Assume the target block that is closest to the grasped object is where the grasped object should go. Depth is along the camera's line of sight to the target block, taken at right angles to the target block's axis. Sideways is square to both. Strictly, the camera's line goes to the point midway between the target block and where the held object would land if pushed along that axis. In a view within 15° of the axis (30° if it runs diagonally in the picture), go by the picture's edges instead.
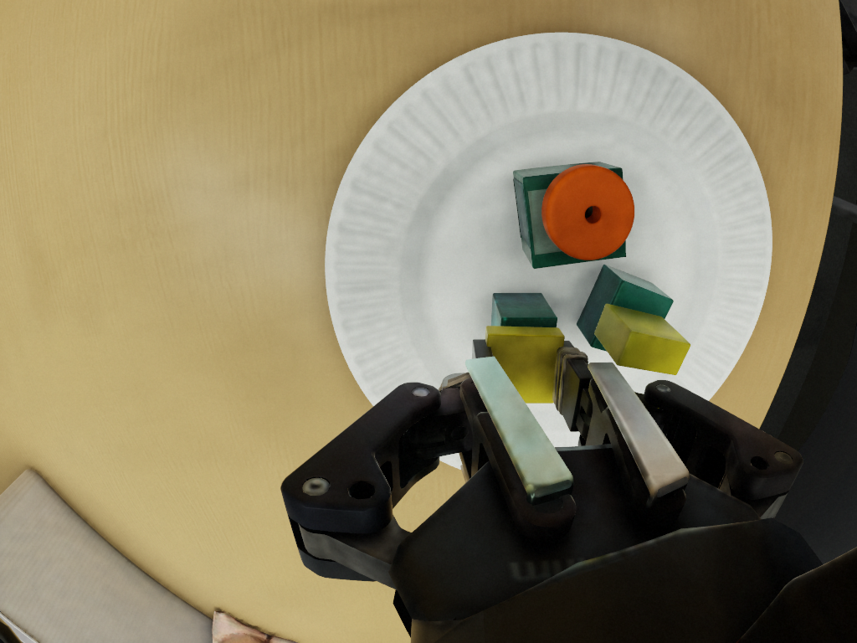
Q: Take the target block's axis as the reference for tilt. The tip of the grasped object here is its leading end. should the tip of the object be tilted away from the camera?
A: no
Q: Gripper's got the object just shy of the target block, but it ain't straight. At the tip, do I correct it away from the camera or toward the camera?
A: Toward
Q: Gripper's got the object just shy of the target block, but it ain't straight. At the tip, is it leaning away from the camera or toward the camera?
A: Away
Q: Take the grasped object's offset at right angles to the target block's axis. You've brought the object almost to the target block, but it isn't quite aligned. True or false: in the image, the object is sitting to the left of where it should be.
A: True
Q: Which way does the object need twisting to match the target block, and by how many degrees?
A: Counterclockwise, 1.7°
